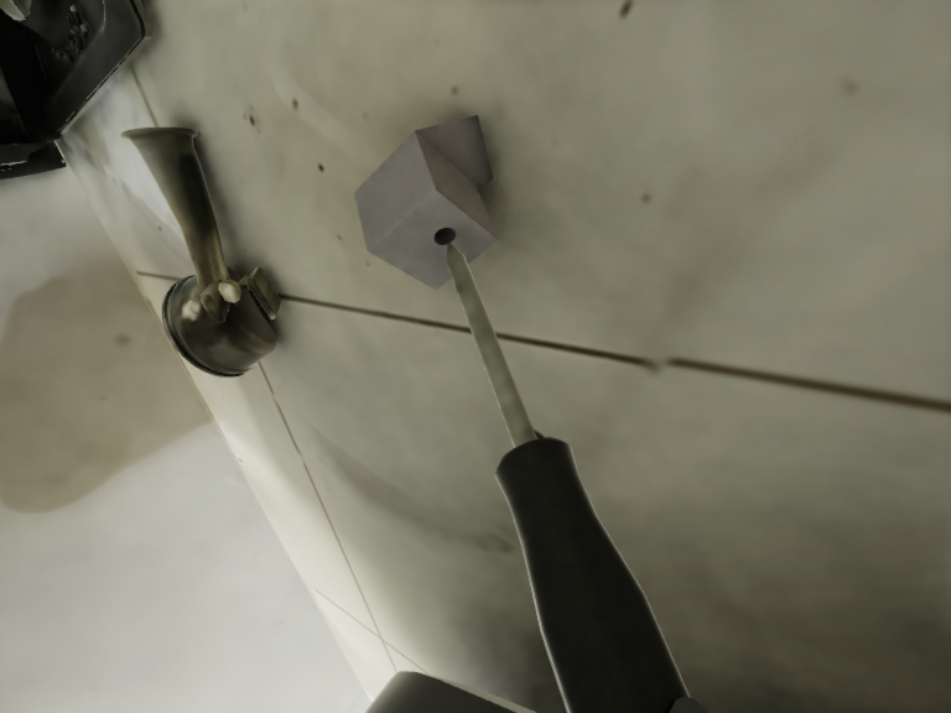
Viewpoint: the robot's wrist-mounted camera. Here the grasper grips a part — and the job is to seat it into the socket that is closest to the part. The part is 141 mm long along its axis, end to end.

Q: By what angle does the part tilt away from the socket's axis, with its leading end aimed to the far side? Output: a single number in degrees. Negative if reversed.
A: 0
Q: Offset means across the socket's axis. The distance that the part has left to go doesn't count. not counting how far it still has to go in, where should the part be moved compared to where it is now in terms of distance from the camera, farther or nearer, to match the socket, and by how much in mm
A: farther, 3.3 mm
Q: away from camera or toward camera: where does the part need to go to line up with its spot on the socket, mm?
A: away from camera, 3.3 mm
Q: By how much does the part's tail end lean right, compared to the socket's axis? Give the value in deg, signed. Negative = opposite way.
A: 1
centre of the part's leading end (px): (449, 244)
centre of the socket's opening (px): (444, 236)
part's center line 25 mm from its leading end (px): (477, 315)
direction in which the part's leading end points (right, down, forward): [-0.29, -0.81, 0.52]
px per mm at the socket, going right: 3.6
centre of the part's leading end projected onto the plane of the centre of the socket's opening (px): (443, 227)
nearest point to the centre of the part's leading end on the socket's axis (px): (450, 253)
